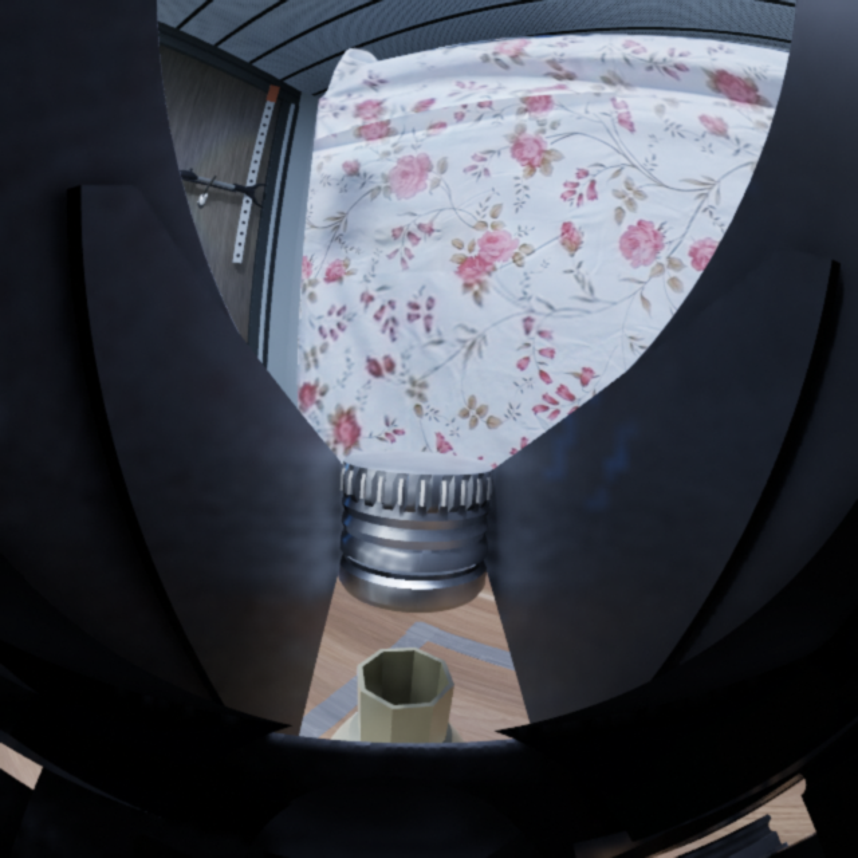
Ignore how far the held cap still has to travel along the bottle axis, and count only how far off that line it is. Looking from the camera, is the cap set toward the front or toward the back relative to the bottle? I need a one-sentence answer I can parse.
It is set toward the front.

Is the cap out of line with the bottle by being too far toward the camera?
Yes

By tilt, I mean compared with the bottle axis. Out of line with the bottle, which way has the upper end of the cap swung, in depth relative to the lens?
Away from the lens

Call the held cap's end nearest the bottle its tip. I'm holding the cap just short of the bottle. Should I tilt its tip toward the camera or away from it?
Away from the camera.

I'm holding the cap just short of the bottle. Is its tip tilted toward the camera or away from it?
Toward the camera.
